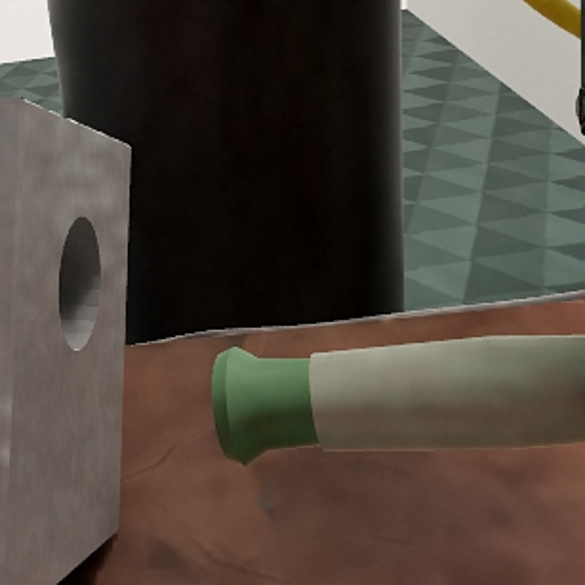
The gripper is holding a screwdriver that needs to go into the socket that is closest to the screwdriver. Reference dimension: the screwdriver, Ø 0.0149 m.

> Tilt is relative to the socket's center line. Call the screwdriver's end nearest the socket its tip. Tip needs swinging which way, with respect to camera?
Toward the camera.
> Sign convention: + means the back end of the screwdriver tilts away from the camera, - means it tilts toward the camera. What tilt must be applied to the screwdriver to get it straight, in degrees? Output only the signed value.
+4
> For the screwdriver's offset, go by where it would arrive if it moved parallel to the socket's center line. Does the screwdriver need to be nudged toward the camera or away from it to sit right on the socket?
Away from it
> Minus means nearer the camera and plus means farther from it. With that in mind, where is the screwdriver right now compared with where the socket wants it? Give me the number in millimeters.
-2.1 mm
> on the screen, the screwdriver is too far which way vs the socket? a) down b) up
a
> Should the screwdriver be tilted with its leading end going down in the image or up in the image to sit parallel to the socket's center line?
up
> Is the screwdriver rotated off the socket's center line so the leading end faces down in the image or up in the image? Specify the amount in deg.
8 degrees down
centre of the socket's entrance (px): [80, 282]
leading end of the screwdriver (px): [225, 406]
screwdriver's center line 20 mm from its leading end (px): [384, 398]
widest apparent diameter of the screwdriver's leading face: 117 px
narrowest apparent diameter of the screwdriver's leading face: 28 px
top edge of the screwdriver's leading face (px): [220, 348]
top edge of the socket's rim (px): [85, 216]
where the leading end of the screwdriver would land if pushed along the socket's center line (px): [68, 392]
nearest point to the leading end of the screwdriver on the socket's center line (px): [232, 290]
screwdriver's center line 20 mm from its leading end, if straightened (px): [387, 420]
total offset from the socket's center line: 15.2 mm
